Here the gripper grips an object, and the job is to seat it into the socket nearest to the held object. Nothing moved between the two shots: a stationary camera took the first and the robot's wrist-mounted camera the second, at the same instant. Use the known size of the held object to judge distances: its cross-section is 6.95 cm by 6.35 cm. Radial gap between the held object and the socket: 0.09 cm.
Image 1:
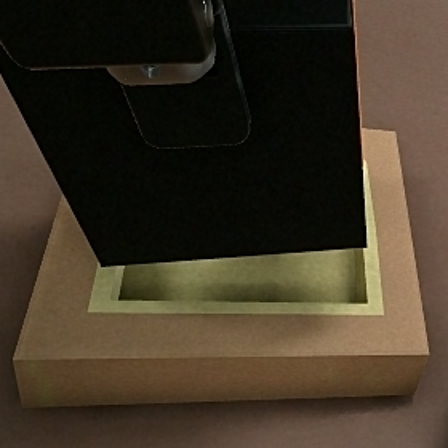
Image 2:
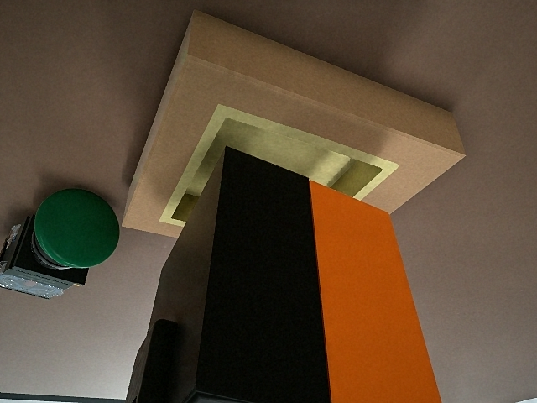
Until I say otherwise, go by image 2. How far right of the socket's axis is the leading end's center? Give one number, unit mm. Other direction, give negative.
-0.5
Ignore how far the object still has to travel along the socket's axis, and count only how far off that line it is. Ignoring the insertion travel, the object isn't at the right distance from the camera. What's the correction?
Move it farther from the camera.
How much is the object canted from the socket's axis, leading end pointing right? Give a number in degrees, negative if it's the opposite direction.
0.4
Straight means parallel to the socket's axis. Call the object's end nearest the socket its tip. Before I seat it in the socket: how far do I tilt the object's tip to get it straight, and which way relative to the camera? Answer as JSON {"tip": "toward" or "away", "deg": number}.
{"tip": "toward", "deg": 13.3}
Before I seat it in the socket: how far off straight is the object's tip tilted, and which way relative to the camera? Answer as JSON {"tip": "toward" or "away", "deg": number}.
{"tip": "away", "deg": 13.3}
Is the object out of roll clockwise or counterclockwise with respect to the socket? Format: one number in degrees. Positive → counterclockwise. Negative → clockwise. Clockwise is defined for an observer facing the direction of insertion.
-1.0
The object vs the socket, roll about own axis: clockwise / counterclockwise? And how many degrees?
Clockwise, 1.0°
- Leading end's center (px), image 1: (245,173)
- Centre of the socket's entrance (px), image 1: (250,222)
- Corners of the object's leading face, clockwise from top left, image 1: (135,104), (358,98), (367,249), (101,269)
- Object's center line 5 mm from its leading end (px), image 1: (243,162)
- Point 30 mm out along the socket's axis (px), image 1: (258,153)
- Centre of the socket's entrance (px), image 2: (269,195)
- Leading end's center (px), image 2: (268,239)
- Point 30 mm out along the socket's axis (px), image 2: (269,260)
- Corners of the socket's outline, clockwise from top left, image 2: (226,116), (385,167), (297,247), (170,218)
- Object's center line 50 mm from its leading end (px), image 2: (267,363)
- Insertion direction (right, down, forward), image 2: [0.00, -0.83, 0.56]
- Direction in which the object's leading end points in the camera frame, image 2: [0.00, -0.68, 0.73]
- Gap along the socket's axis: 23.2 mm
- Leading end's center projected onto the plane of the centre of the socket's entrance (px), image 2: (267,190)
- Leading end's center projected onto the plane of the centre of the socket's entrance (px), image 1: (240,226)
